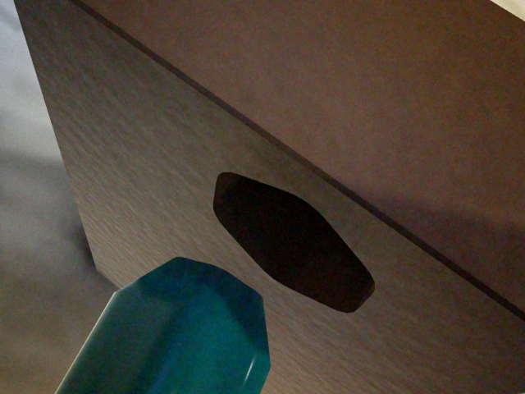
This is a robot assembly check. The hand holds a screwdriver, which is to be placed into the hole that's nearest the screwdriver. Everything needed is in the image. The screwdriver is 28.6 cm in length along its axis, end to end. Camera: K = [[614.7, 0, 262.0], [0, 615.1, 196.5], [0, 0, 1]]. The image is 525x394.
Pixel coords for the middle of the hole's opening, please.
(287, 245)

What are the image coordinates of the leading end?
(220, 276)

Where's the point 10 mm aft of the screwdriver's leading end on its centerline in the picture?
(183, 352)

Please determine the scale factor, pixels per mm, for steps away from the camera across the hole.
3.1

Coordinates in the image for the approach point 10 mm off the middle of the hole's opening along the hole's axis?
(240, 305)

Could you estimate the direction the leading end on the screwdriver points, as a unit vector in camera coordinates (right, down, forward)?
[0.40, -0.81, 0.42]

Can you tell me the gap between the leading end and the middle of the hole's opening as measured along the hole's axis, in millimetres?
8.8 mm

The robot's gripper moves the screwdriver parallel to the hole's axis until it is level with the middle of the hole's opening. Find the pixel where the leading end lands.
(263, 225)

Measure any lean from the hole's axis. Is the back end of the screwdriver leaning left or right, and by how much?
Right, 13°

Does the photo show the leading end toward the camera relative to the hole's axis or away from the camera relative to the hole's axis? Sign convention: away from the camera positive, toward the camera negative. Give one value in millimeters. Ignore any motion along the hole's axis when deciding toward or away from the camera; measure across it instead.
-0.1

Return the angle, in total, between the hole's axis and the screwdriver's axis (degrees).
13 deg
